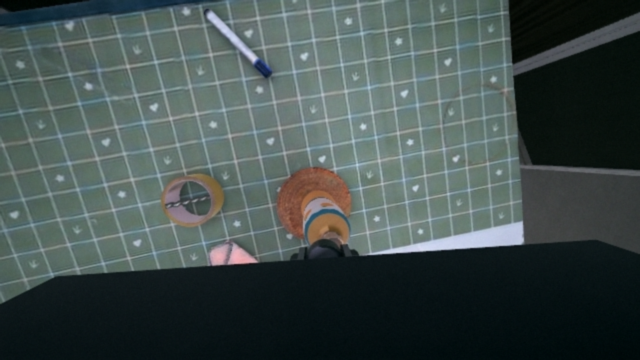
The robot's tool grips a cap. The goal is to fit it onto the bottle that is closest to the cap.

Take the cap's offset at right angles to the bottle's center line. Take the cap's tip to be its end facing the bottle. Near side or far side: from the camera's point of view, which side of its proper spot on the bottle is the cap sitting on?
Near side
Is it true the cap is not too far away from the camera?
Yes
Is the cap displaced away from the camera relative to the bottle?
No
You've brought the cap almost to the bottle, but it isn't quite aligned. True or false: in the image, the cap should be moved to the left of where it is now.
False
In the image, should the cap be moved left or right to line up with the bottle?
Right
